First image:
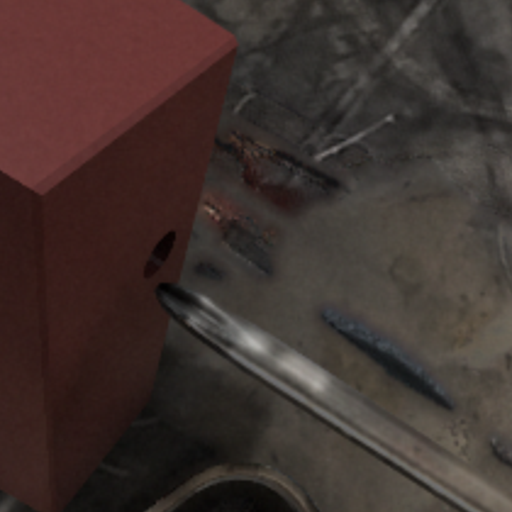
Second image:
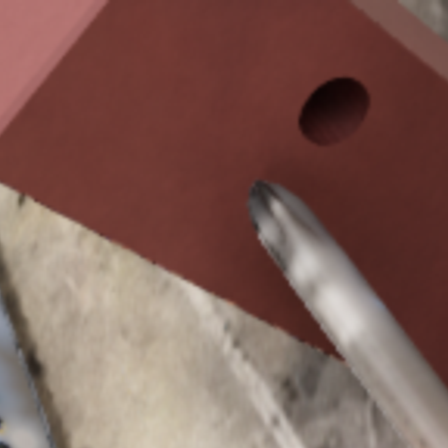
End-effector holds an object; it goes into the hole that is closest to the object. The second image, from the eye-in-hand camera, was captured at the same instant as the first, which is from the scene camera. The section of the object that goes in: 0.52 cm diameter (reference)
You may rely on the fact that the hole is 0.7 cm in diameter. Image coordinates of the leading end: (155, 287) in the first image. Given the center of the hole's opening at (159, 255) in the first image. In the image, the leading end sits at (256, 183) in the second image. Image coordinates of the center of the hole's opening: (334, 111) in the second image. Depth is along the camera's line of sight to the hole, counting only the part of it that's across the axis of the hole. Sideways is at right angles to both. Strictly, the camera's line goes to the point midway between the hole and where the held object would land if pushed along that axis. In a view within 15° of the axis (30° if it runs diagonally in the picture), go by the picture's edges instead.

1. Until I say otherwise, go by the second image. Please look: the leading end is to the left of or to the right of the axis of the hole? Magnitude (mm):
9.4 mm left

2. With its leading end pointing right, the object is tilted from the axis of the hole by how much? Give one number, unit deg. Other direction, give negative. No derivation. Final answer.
2

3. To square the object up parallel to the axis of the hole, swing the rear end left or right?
right

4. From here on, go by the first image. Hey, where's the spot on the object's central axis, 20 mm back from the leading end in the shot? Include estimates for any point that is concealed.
(305, 385)

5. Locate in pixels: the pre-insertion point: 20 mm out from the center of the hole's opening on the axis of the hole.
(294, 338)

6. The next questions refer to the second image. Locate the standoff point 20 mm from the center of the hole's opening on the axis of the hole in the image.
(447, 245)

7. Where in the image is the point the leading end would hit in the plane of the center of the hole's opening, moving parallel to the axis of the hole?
(234, 156)

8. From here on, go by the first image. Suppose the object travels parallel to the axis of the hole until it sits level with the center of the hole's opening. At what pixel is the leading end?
(123, 267)

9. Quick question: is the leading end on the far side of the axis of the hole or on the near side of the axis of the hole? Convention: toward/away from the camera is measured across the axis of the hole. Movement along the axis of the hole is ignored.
near side
